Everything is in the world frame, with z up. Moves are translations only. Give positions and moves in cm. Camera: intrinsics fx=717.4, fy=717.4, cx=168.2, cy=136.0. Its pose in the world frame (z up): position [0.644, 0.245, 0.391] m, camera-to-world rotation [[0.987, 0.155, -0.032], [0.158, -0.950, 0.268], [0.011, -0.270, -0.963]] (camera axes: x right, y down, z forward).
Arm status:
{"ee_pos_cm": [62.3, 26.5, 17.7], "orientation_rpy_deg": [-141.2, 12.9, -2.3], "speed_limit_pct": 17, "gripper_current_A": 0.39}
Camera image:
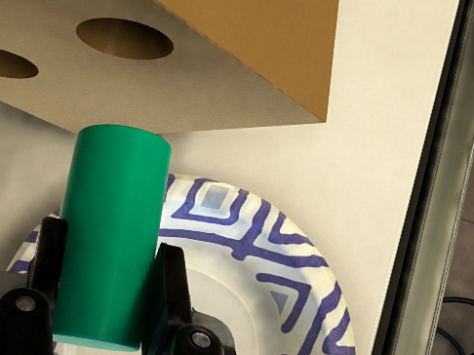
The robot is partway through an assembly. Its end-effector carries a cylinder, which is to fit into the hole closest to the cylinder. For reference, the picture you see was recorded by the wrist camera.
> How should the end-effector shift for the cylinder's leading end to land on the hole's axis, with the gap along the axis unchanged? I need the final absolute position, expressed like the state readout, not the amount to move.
[61.7, 26.5, 18.1]
